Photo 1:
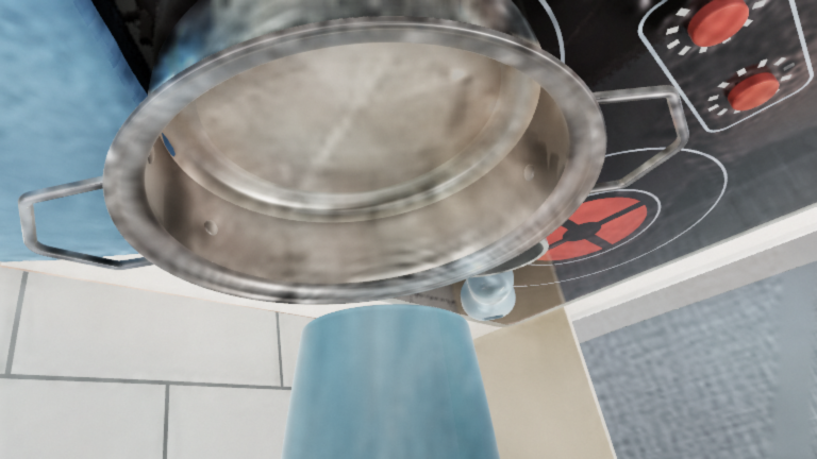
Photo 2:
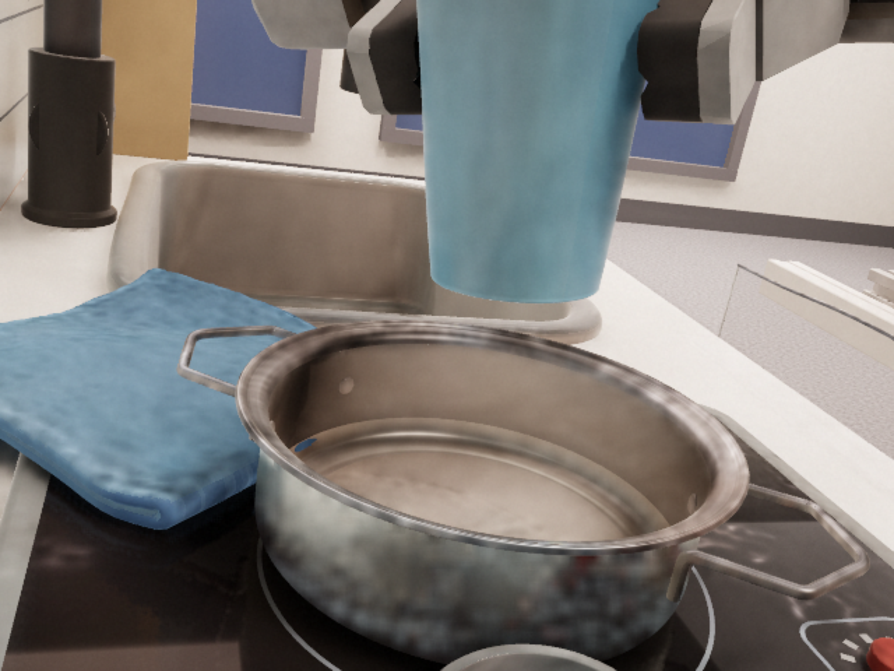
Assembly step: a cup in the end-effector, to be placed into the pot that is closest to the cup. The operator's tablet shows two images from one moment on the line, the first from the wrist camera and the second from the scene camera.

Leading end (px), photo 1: (386, 332)
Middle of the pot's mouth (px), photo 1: (364, 212)
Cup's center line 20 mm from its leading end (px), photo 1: (390, 445)
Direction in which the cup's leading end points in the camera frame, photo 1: [-0.06, -0.88, 0.48]
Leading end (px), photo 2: (514, 281)
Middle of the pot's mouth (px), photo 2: (487, 406)
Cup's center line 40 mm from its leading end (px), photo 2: (533, 60)
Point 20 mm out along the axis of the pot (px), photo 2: (505, 312)
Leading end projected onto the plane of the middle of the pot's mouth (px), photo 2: (490, 408)
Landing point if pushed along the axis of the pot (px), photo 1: (368, 213)
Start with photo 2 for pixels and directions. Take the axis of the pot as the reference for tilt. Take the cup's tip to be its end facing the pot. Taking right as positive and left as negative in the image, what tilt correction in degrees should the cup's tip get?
-6°
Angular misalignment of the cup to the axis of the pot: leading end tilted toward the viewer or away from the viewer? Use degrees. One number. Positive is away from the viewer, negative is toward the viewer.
-2
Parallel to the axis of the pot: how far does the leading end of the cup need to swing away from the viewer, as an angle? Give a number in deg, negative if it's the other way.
2
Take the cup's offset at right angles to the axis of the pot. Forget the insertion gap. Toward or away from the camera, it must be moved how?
Away from the camera
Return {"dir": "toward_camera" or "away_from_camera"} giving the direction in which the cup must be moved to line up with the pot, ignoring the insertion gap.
{"dir": "away_from_camera"}
